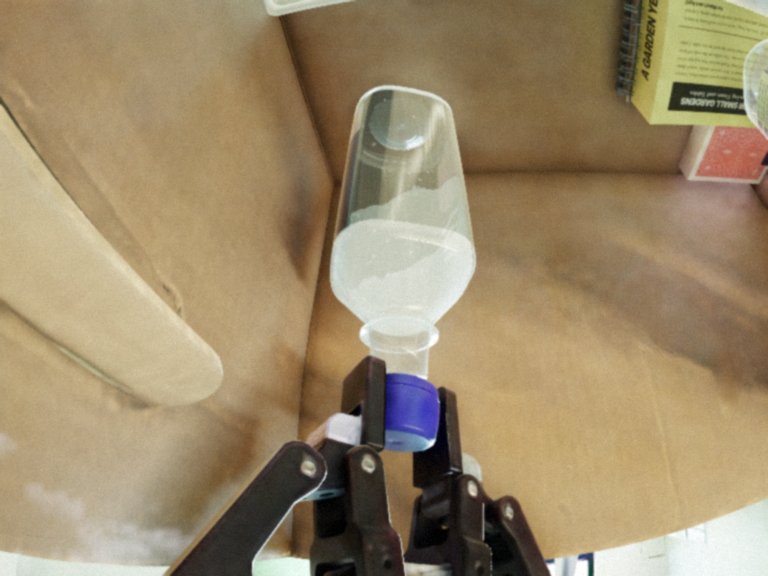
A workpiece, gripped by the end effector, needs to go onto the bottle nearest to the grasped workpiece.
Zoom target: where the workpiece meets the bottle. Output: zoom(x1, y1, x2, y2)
zoom(340, 350, 450, 460)
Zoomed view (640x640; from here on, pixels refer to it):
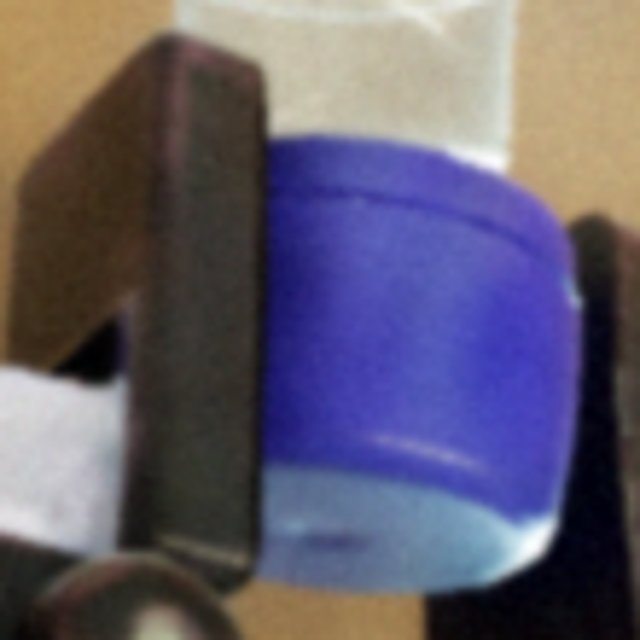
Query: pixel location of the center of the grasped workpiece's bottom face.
(363,231)
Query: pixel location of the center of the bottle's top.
(342,162)
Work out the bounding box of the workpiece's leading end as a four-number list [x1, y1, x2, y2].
[153, 127, 575, 319]
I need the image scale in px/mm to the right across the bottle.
14.6
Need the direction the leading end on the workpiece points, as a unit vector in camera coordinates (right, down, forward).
[0.14, -0.75, 0.65]
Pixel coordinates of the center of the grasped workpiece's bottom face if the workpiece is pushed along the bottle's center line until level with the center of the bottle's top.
(364,159)
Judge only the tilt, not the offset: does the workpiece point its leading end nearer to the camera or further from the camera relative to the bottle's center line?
Further
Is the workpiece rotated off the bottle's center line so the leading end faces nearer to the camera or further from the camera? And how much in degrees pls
Further, 8°
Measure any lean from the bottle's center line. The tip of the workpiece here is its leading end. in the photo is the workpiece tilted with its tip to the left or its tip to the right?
right
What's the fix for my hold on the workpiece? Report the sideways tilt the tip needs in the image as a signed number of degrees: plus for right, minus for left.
-6°
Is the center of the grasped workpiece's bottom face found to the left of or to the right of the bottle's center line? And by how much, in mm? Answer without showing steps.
Right, 1.5 mm
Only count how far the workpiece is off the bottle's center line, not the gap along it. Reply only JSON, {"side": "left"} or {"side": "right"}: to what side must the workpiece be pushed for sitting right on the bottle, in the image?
{"side": "left"}
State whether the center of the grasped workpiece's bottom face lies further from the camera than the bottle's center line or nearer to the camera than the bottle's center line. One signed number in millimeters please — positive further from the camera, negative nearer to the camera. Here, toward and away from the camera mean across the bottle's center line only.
-0.8
